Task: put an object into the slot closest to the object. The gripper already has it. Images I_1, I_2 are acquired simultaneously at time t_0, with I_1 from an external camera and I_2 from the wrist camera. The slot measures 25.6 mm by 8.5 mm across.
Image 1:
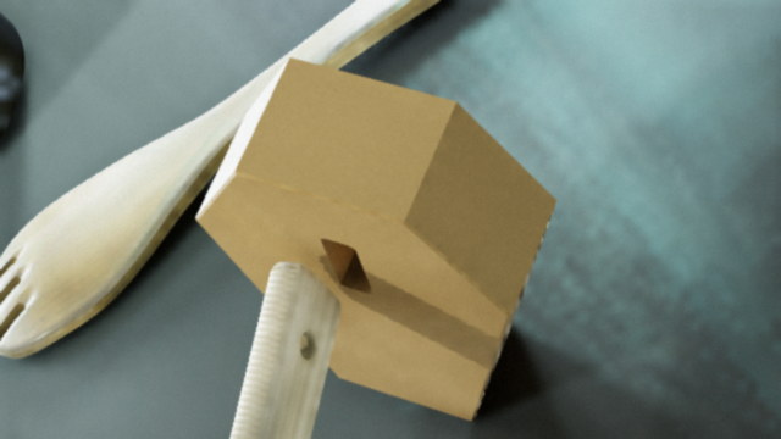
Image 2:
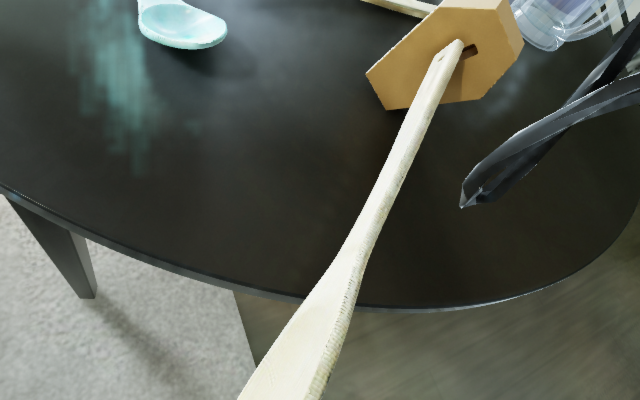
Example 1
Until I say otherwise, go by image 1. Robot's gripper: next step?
Swing the object's back end 9 degrees left, pivoting on its leading end. Turn it 13 degrees clockwise, as seen from its back end. Shift the object 6.6 mm right and 6.4 mm to the near side. Then push it straight in.
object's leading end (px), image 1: (310, 277)
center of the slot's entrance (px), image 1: (347, 267)
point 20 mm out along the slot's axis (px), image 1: (312, 345)
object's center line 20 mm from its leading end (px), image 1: (288, 359)
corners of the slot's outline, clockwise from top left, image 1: (319, 236), (354, 247), (374, 295), (341, 285)
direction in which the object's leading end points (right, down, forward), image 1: [0.23, -0.90, 0.38]
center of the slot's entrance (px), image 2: (460, 55)
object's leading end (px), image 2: (449, 49)
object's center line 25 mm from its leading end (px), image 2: (440, 68)
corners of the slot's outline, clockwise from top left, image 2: (442, 57), (474, 42), (479, 53), (447, 67)
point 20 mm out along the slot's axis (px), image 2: (452, 66)
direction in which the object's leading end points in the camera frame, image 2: [0.45, -0.75, 0.49]
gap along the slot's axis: 3.7 mm
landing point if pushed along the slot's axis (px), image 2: (451, 47)
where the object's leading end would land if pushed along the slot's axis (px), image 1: (317, 263)
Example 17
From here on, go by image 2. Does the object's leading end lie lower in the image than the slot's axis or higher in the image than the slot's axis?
higher
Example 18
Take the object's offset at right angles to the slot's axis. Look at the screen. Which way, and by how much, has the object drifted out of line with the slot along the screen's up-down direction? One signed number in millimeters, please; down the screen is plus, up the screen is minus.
-4.2 mm
